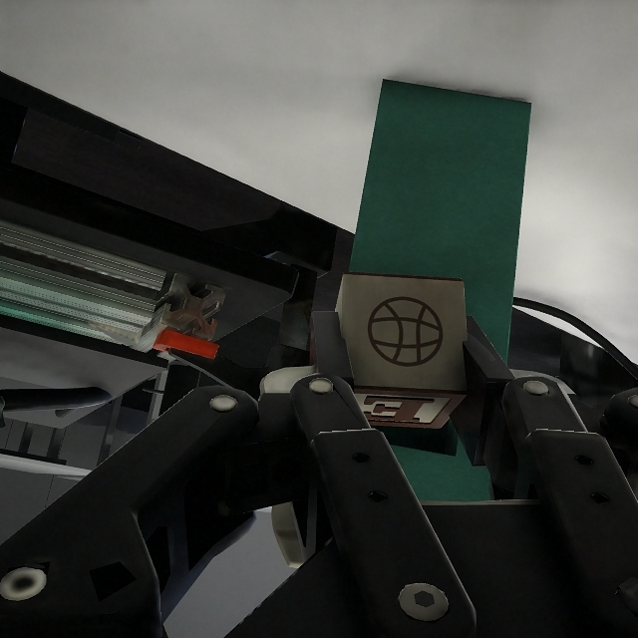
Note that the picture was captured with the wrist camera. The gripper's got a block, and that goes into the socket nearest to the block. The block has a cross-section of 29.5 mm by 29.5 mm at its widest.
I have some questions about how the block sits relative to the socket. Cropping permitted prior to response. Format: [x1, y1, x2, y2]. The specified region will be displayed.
[180, 200, 530, 550]
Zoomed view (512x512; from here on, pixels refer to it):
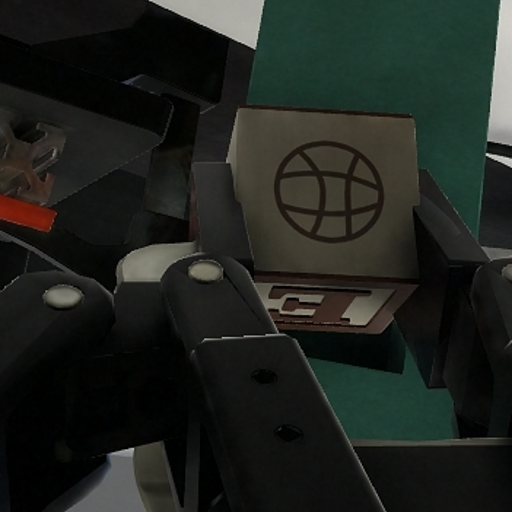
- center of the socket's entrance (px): (334, 282)
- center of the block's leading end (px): (298, 252)
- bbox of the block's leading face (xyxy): [217, 175, 380, 334]
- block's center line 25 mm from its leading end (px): (323, 201)
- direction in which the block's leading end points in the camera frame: [-0.07, 0.41, 0.91]
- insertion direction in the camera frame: [-0.02, 0.31, 0.95]
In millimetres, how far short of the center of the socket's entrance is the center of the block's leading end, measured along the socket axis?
Hard to tell when looking along the axis: about 1 to 22 mm. A side view would help.
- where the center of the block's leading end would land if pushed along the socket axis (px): (291, 267)
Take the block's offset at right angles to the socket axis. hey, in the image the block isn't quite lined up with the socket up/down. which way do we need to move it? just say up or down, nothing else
down
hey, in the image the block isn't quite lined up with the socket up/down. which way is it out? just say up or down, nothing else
up
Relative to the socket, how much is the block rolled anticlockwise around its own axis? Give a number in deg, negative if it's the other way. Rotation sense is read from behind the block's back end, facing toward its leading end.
8
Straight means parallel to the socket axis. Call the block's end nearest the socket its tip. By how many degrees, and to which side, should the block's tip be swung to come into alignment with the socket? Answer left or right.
3 degrees, right
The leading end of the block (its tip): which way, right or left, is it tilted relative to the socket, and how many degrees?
Left, 3°
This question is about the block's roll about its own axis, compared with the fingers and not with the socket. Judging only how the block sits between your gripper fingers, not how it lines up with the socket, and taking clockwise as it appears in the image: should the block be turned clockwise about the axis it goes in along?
No
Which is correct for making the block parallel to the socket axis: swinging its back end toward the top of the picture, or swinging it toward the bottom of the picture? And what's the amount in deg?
down, 6 degrees
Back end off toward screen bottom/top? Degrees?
Toward screen top, 6°
